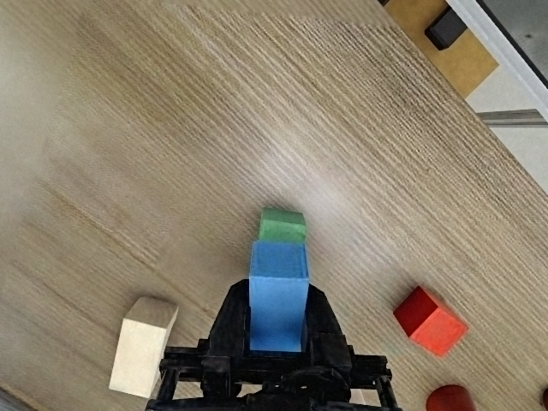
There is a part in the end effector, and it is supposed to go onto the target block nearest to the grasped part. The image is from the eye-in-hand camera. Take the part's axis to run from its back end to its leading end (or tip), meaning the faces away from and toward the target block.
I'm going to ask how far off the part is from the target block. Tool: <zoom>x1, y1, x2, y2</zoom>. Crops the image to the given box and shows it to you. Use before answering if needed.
<zoom>170, 140, 370, 340</zoom>
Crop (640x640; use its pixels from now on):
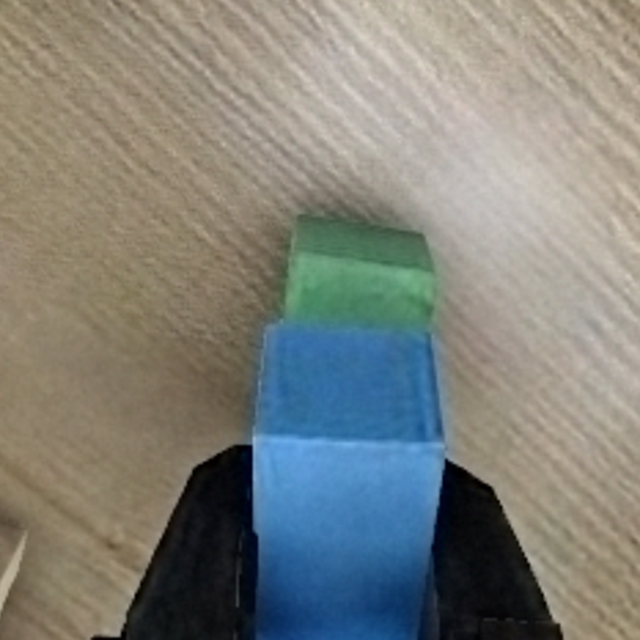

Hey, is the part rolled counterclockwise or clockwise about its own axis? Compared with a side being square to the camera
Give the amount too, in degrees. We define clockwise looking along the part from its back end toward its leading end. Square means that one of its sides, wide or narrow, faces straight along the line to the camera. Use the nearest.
Clockwise, 3 degrees

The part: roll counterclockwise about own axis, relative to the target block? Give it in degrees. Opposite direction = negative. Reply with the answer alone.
5

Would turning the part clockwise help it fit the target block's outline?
Yes.

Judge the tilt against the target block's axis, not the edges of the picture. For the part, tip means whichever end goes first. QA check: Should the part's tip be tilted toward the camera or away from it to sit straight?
The tip should be tilted 15° away from the camera.

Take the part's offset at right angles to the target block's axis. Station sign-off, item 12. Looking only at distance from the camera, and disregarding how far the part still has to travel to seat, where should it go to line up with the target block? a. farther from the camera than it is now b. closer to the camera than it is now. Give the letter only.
b

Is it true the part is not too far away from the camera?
No
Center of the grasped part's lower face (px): (339, 455)
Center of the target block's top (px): (344, 399)
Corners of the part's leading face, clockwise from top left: (266, 320), (432, 329), (401, 571), (258, 564)
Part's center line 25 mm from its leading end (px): (338, 563)
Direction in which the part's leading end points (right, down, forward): [0.01, -0.48, 0.88]
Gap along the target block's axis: 16 mm
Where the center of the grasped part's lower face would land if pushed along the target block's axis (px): (338, 416)
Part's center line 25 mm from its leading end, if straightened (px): (340, 531)
